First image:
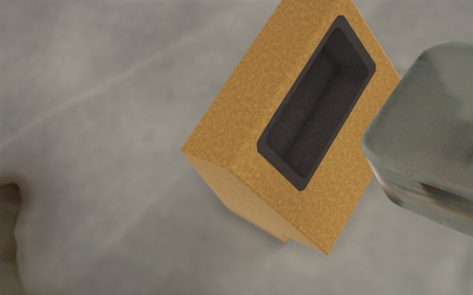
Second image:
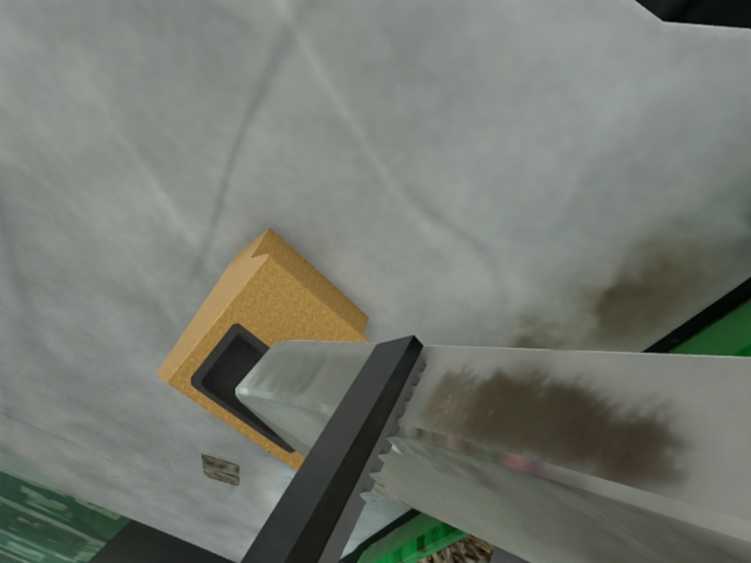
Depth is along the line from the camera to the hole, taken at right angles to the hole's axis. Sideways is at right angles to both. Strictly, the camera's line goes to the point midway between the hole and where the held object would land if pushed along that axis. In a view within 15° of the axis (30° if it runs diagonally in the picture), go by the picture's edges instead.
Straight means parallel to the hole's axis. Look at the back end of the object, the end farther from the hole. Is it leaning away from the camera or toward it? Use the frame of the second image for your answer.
Away

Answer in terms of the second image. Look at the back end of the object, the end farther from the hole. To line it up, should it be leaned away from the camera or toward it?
Toward it

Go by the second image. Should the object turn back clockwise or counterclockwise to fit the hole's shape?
counterclockwise

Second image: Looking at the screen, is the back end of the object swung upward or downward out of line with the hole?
upward

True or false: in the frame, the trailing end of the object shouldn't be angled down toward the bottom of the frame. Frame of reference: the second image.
False

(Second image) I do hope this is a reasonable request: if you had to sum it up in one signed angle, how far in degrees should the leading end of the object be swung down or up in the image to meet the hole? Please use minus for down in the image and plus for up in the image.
+3.8°
